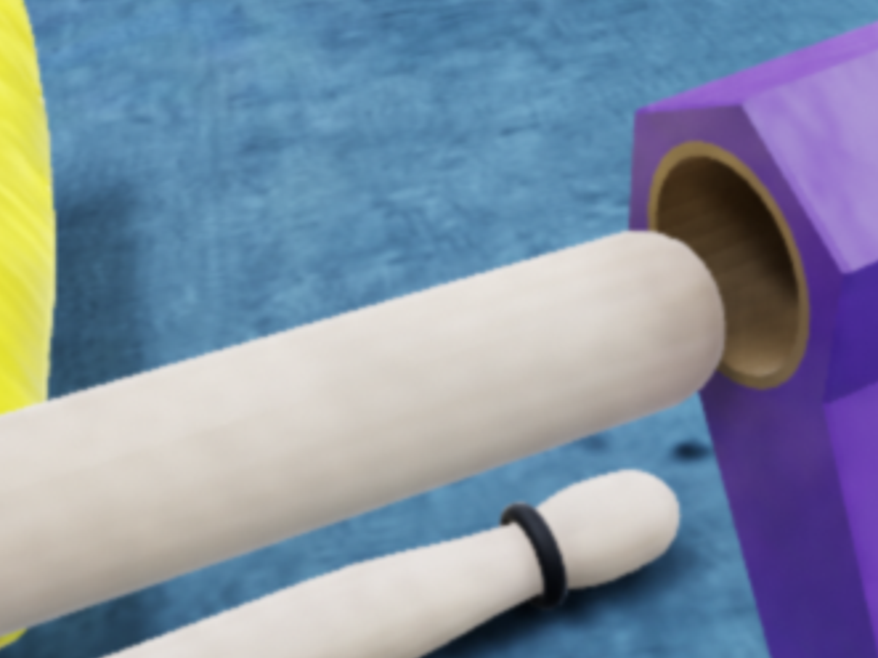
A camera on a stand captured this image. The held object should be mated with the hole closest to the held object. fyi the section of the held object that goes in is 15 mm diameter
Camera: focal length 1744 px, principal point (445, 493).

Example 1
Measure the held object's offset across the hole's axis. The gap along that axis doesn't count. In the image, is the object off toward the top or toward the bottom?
Bottom
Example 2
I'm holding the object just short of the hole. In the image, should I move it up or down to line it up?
up
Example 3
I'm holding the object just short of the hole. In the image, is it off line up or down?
down
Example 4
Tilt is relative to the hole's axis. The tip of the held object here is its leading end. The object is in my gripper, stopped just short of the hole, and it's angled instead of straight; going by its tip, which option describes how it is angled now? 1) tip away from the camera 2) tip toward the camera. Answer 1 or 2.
1
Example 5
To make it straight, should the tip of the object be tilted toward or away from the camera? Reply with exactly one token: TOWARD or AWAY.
TOWARD
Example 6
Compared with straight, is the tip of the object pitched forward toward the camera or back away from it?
The tip is pitched back away from the camera.
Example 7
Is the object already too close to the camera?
No
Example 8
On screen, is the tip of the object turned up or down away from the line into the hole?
down
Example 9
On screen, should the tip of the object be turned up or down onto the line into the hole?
up
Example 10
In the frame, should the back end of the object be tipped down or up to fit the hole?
down
